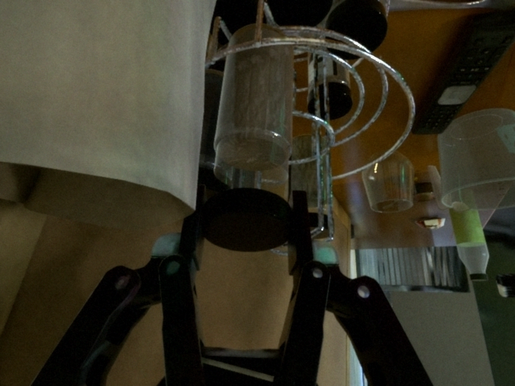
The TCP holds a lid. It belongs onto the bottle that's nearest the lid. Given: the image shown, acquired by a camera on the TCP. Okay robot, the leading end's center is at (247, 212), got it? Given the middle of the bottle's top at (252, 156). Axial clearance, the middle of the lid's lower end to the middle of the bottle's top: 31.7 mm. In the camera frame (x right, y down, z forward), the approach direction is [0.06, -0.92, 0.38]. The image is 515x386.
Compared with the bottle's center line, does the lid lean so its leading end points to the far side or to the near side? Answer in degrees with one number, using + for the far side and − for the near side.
+12.9

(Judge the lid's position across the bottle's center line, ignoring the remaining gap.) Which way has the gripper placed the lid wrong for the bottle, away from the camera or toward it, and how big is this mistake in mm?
Away from the camera, 3.1 mm.

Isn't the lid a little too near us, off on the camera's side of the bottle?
No
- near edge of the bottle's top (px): (253, 137)
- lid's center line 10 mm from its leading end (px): (246, 230)
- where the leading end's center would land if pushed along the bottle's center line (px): (251, 158)
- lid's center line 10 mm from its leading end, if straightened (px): (246, 231)
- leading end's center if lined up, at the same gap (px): (248, 211)
